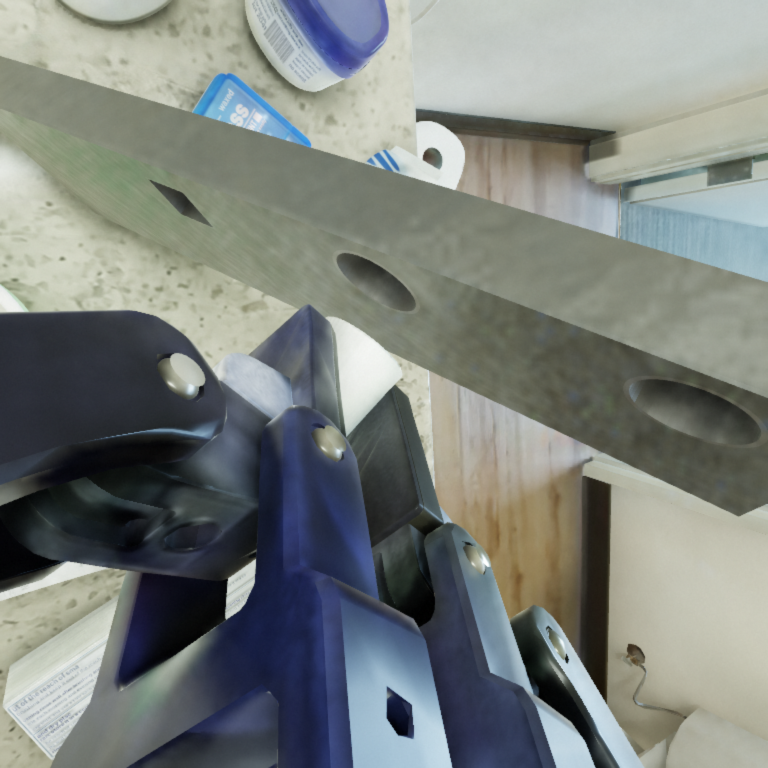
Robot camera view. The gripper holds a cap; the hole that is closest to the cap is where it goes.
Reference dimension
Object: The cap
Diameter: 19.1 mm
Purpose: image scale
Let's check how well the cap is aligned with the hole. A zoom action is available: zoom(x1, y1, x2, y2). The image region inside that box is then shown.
zoom(320, 190, 560, 430)
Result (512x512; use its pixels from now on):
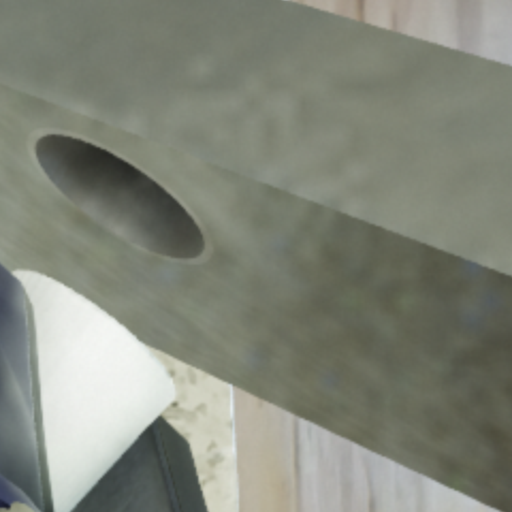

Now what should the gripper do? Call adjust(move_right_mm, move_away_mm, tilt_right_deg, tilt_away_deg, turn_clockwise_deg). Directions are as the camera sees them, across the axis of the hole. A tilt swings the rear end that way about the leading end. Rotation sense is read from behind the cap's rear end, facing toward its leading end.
adjust(-5.1, 5.9, 5, -1, 0)

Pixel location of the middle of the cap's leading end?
(95, 332)

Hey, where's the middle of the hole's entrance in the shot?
(119, 199)

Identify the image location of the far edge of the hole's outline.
(104, 226)

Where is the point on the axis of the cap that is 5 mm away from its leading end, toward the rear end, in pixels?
(63, 374)

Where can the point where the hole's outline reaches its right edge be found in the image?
(201, 254)

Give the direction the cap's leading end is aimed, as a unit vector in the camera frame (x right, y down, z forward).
[0.59, -0.79, 0.18]

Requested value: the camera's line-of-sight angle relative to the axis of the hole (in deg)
70.6°

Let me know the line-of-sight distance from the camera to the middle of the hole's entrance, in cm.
11.5 cm

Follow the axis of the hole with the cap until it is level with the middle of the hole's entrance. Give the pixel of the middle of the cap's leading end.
(173, 211)

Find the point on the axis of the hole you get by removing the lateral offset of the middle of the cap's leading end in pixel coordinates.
(43, 315)

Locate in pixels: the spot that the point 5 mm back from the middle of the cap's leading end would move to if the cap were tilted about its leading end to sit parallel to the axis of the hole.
(67, 377)
